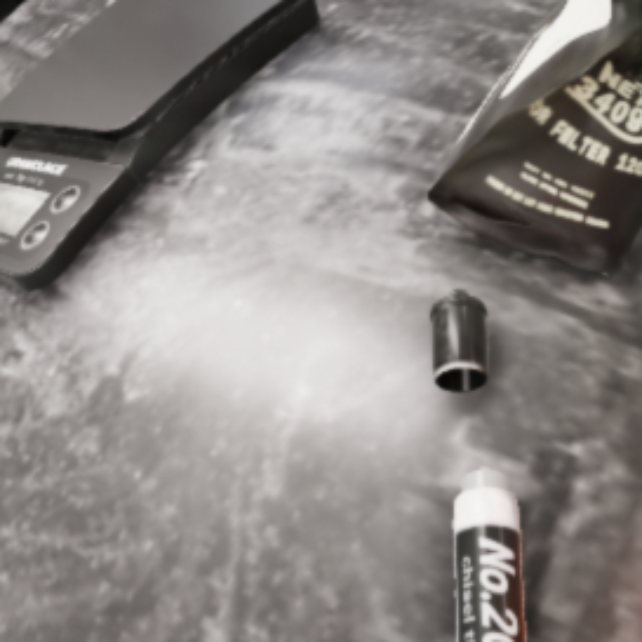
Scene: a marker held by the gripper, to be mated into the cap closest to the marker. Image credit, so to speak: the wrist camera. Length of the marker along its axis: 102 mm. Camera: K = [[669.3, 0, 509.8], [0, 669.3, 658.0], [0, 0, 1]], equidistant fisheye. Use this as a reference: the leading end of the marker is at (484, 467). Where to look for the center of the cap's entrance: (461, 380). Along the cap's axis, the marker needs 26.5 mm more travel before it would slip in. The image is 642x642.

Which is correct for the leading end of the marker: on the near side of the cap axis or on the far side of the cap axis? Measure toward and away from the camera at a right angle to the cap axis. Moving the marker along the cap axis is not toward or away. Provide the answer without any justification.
Far side
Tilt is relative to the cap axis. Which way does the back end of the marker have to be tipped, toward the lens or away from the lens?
Away from the lens
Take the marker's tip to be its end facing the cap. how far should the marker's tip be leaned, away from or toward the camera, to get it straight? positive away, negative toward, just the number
-6.6°
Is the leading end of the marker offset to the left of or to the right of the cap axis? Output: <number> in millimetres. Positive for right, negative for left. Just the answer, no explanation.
5.3
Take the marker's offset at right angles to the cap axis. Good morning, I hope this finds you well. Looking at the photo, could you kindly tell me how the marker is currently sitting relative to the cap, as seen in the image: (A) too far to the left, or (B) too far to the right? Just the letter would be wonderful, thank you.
B
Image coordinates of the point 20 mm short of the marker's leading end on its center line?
(487, 533)
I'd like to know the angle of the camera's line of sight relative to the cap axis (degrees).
60.4
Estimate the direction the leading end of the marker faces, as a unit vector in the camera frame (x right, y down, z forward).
[-0.05, -0.98, 0.21]
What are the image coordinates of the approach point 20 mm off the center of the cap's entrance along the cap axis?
(463, 443)
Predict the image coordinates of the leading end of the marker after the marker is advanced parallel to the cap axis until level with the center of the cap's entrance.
(480, 383)
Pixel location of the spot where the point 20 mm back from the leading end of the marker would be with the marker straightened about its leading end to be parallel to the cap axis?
(488, 536)
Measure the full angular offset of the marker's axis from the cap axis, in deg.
6.6
